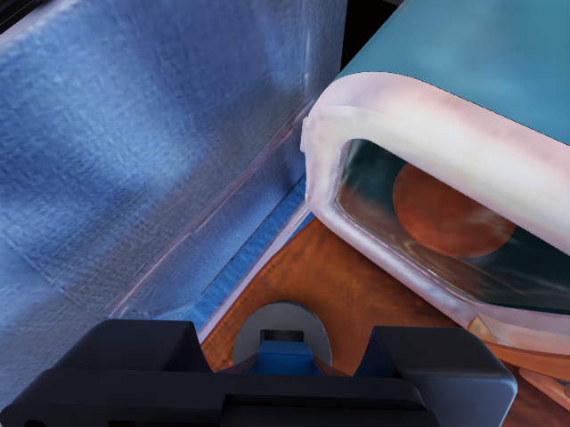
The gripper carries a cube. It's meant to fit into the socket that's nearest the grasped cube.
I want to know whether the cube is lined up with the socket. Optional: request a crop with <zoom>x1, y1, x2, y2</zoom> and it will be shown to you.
<zoom>220, 280, 360, 420</zoom>
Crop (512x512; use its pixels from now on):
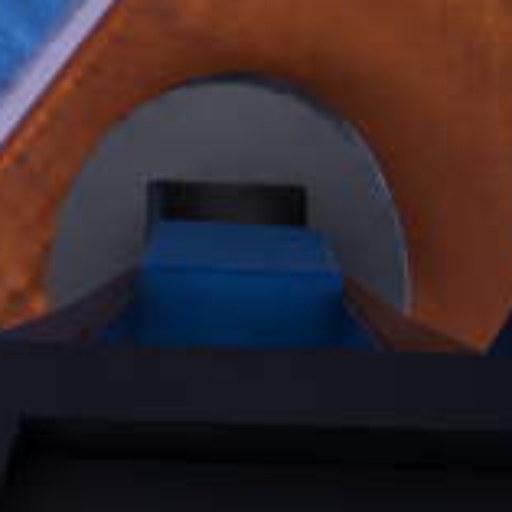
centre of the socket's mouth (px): (224, 275)
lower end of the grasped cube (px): (236, 320)
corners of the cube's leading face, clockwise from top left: (158, 218), (323, 227), (320, 428), (145, 418)
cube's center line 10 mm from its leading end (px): (236, 341)
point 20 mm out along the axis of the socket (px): (211, 312)
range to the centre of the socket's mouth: 18.3 cm
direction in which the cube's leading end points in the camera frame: [0.01, 0.29, 0.96]
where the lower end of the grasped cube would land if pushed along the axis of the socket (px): (240, 305)
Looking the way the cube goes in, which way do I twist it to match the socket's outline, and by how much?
Counterclockwise, 1.7°
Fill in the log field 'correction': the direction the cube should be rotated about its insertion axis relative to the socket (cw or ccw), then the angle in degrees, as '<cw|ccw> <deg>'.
ccw 1.7
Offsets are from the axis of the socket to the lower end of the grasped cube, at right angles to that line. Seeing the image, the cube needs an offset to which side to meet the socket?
The left
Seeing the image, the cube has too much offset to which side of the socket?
The right
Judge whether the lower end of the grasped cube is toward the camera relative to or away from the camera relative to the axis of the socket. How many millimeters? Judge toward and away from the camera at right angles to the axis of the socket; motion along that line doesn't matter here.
away, 3.6 mm
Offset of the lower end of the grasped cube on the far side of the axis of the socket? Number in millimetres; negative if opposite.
3.6
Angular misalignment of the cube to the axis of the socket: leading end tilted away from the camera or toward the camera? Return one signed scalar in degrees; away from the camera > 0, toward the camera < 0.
2.4
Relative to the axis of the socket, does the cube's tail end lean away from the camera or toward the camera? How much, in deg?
toward, 2.4°
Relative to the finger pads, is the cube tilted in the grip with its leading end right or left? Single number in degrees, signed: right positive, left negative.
-0.2
